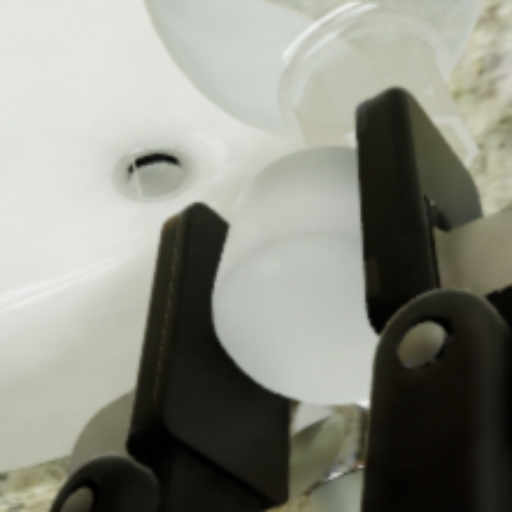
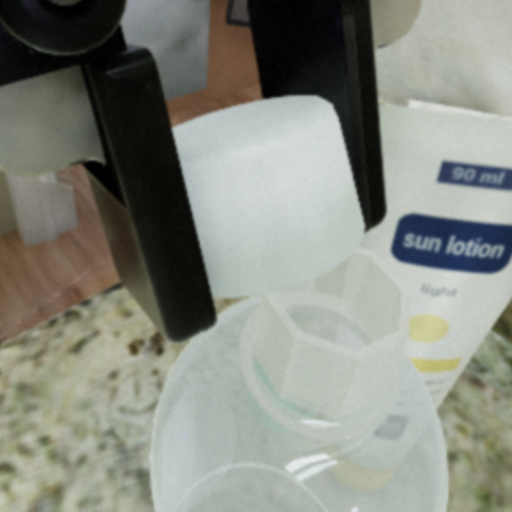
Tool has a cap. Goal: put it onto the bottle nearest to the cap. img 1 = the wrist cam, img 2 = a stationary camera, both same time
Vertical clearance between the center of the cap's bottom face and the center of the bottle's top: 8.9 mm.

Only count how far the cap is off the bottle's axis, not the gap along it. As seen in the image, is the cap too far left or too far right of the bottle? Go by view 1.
Too far left
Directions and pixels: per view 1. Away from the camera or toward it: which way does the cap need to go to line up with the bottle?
away
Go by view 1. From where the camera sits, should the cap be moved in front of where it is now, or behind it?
behind
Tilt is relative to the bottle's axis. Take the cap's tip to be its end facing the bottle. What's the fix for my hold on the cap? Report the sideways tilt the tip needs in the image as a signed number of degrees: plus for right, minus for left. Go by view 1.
-13°
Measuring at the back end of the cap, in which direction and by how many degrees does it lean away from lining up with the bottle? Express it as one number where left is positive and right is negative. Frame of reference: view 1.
+13°
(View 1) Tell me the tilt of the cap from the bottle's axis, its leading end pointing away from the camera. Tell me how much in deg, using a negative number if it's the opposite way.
25
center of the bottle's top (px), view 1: [402, 172]
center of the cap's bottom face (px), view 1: [337, 237]
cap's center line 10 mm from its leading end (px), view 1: [331, 282]
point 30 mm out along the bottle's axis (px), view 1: [475, 349]
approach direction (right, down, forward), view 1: [-0.28, -0.80, 0.53]
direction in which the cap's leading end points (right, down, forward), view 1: [0.05, -0.59, 0.81]
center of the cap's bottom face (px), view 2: [265, 242]
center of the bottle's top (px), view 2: [337, 289]
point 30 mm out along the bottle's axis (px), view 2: [381, 130]
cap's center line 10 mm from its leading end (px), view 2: [248, 180]
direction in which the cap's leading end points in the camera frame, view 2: [0.26, 0.94, 0.20]
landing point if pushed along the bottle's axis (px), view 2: [259, 282]
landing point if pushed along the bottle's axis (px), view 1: [320, 188]
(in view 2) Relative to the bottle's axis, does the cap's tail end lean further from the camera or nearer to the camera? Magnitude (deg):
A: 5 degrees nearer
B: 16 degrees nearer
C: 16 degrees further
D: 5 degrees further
C
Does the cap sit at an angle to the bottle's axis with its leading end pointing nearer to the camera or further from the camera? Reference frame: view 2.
nearer
